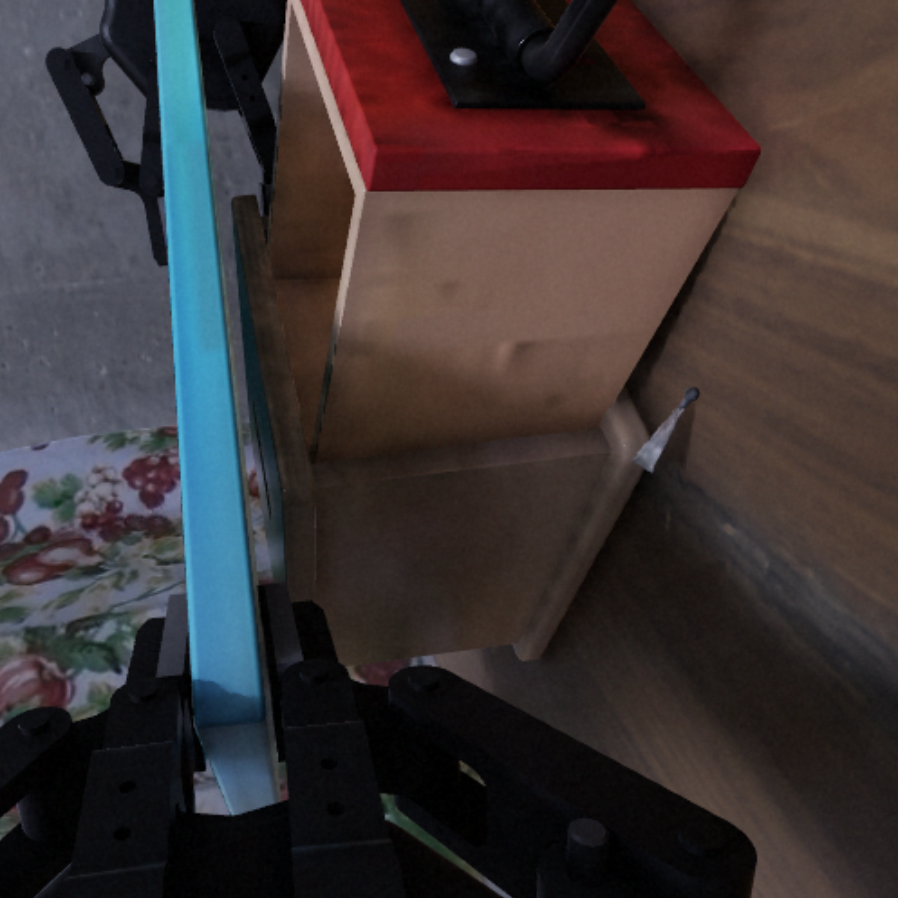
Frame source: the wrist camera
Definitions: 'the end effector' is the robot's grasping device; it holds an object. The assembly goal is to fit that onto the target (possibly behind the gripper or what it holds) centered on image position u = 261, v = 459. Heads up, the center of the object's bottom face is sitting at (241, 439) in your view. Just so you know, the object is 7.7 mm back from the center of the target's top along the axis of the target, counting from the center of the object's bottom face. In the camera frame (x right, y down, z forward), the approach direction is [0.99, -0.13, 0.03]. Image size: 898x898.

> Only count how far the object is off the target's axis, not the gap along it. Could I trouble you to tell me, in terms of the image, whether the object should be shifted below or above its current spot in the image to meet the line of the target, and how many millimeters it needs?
Below, 9 mm
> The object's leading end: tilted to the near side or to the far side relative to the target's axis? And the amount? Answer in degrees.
1 degree to the near side
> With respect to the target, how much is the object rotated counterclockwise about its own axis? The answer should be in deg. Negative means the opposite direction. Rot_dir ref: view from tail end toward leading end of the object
-4
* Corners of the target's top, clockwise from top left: (229, 190), (281, 497), (290, 699), (251, 439)
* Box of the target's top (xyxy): [229, 190, 290, 699]
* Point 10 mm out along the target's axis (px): (237, 462)
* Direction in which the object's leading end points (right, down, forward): [0.99, -0.11, 0.01]
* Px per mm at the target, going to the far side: 0.1
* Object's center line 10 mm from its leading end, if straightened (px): (215, 442)
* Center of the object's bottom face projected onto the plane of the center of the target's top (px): (262, 436)
